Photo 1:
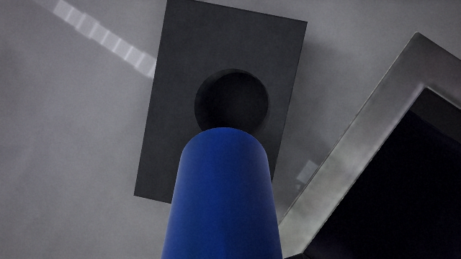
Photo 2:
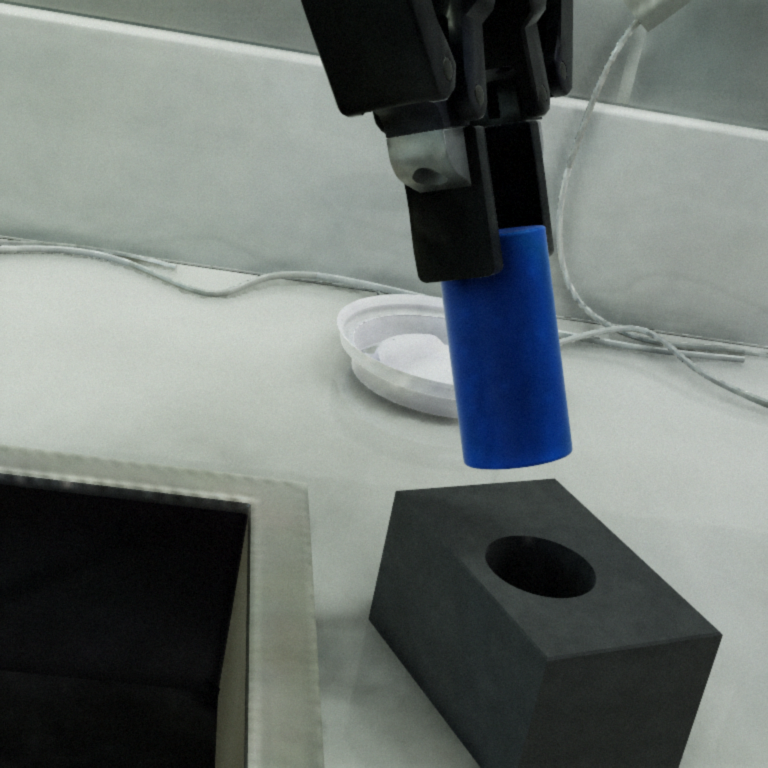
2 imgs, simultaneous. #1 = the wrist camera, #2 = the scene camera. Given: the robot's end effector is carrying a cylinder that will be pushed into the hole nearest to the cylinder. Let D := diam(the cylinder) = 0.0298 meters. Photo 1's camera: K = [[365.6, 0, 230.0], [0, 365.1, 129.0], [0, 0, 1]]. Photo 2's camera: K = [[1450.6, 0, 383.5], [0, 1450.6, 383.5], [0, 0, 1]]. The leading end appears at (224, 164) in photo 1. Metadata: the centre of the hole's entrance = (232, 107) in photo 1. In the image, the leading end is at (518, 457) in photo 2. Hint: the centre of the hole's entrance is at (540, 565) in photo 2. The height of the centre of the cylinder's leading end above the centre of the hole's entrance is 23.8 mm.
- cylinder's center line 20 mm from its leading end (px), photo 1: (223, 205)
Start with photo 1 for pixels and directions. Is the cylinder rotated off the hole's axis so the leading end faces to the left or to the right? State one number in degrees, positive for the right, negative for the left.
-4.2
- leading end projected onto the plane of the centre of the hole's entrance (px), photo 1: (229, 152)
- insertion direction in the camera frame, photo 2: [-0.18, 0.90, 0.40]
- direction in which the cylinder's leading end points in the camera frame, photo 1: [0.00, -0.50, 0.86]
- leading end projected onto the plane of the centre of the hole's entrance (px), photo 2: (499, 532)
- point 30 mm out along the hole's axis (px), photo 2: (566, 468)
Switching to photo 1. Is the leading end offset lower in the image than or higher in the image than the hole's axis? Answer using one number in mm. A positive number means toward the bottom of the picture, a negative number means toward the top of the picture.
18
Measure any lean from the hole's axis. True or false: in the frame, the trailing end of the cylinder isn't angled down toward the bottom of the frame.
False
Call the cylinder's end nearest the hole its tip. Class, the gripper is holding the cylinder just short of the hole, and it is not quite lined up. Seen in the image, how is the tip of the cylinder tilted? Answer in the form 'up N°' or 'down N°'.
up 23.7°
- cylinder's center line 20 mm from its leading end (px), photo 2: (509, 384)
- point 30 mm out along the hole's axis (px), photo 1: (225, 112)
